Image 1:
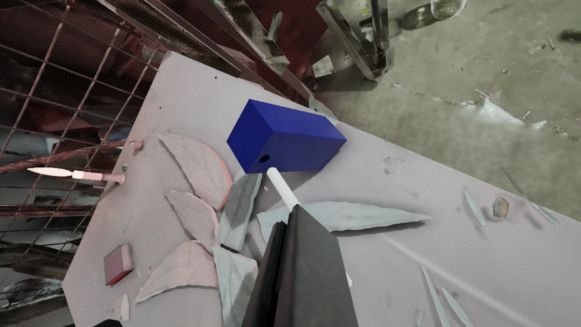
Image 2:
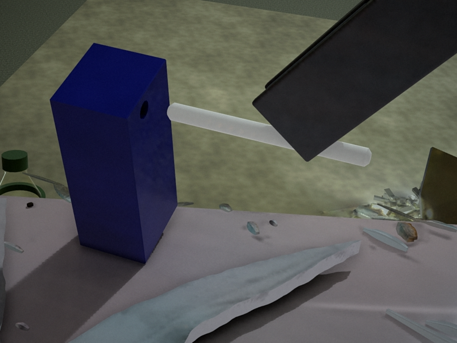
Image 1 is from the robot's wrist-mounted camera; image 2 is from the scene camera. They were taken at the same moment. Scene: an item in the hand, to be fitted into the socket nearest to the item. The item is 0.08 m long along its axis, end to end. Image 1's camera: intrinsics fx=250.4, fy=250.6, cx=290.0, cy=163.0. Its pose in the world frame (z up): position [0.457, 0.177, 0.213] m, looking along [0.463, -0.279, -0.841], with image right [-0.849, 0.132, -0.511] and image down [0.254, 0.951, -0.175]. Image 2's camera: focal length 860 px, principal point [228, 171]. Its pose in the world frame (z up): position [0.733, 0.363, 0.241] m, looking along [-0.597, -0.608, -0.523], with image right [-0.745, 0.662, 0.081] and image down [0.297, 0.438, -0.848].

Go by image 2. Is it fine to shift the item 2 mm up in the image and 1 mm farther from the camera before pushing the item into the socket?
Not yet. That move goes the wrong way. Shift the item 2 mm down in the image and 1 mm farther from the camera. Then slide it straight in.
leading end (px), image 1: [270, 169]
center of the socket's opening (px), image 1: [264, 159]
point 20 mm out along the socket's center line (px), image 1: [279, 181]
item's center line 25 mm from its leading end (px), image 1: [290, 200]
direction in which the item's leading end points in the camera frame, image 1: [-0.51, -0.72, 0.47]
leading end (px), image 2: [169, 110]
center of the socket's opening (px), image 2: [144, 110]
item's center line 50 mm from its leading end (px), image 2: [291, 139]
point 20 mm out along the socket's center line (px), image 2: [191, 121]
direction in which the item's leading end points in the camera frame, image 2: [-0.94, -0.24, 0.26]
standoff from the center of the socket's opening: 10 mm
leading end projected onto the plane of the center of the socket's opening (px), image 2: [144, 104]
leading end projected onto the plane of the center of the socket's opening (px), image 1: [262, 158]
